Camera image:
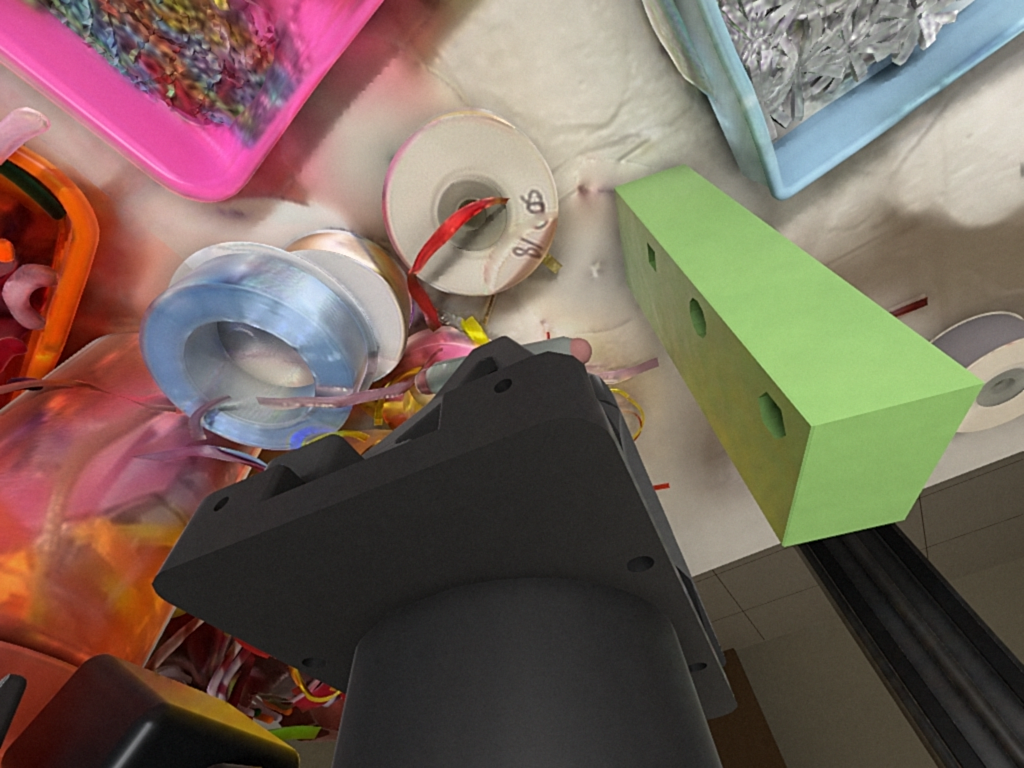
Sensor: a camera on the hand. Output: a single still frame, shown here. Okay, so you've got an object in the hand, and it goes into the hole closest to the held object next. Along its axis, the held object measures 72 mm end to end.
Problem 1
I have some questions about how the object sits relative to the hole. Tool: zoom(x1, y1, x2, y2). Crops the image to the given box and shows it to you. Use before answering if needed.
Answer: zoom(560, 230, 790, 460)
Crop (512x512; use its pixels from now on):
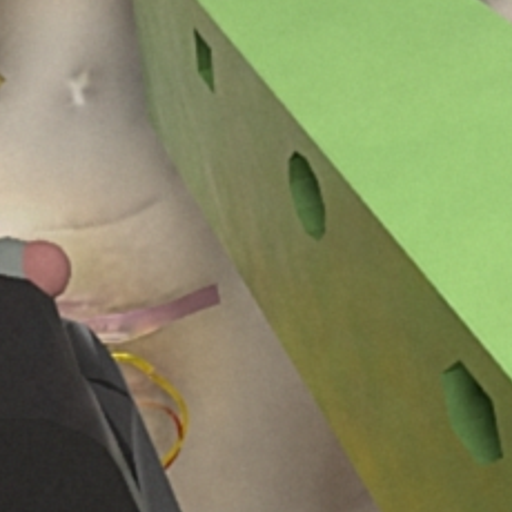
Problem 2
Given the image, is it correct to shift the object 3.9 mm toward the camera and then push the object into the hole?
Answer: No. Tilt the object's tail end 5 degrees down in the image and 22 degrees toward the camera, pivoting on its leading end. Then make that move, and slide it straight in.
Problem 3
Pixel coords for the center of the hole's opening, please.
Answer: [306, 196]
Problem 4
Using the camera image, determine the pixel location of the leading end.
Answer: [68, 265]
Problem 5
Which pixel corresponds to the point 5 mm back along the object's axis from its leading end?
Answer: [35, 272]
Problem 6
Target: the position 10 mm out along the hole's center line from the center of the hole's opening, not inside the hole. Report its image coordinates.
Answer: [232, 217]
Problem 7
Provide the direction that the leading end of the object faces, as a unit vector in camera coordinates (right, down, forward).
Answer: [0.87, -0.15, -0.47]
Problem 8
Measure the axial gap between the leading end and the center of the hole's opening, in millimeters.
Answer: 32.8 mm
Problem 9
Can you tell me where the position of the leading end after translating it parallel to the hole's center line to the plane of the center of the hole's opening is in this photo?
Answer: [297, 199]
